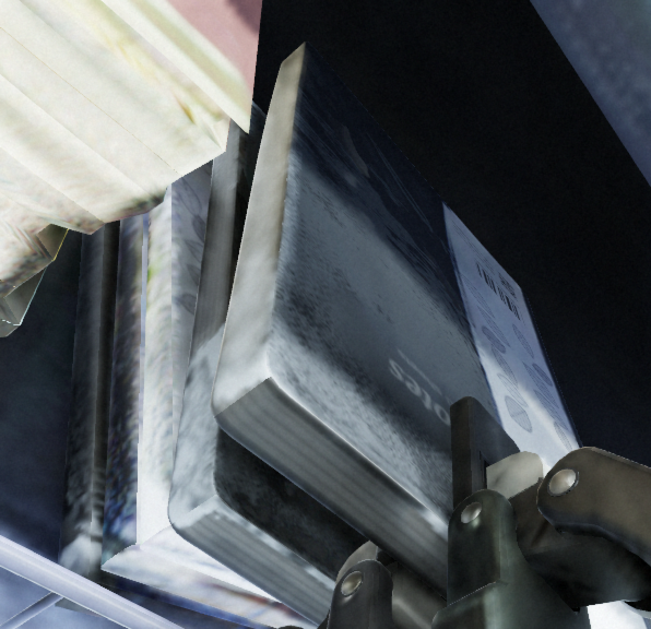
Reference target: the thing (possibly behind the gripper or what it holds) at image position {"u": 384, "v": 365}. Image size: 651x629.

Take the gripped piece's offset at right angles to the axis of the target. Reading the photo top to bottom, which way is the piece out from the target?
Toward the bottom

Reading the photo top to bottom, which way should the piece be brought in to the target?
Toward the top

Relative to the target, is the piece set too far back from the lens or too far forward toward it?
Too far forward toward the lens, 23.8 mm.

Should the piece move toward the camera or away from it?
away
